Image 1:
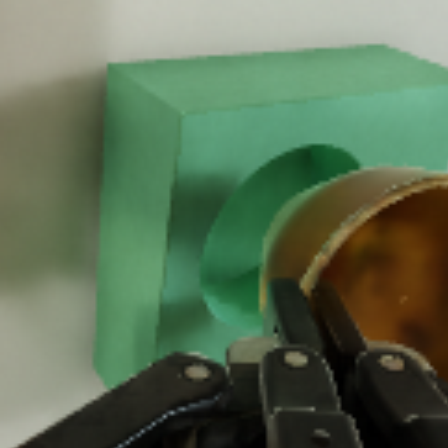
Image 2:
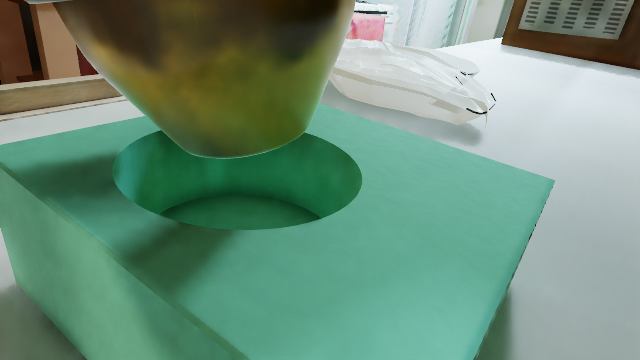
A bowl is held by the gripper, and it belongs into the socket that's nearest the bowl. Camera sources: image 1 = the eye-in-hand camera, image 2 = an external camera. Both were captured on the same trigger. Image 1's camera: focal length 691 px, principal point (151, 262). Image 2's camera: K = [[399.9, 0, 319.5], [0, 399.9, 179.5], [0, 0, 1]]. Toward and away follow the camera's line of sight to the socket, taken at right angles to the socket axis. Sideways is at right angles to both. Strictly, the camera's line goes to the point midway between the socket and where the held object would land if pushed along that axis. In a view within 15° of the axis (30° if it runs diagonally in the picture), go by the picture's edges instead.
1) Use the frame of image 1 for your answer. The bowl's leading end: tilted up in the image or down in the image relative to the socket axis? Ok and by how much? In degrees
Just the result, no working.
Down, 1°
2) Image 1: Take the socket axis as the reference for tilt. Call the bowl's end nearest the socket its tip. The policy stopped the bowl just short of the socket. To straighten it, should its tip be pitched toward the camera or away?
Its tip should be pitched toward the camera.
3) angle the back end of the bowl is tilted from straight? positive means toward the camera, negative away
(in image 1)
+13°
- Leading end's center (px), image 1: (313, 241)
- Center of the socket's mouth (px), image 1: (288, 242)
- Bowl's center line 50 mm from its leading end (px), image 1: (418, 312)
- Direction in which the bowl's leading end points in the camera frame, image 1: [-0.32, -0.39, 0.86]
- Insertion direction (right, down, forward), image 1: [-0.47, -0.50, 0.73]
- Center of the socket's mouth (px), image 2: (245, 161)
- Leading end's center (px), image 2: (246, 131)
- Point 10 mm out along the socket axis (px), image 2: (246, 128)
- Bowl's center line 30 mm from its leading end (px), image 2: (222, 20)
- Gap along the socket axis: 7.0 mm
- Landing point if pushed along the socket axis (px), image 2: (245, 154)
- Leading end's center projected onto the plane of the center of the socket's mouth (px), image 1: (299, 230)
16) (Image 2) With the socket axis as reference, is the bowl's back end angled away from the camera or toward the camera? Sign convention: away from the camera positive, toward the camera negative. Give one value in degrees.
-1
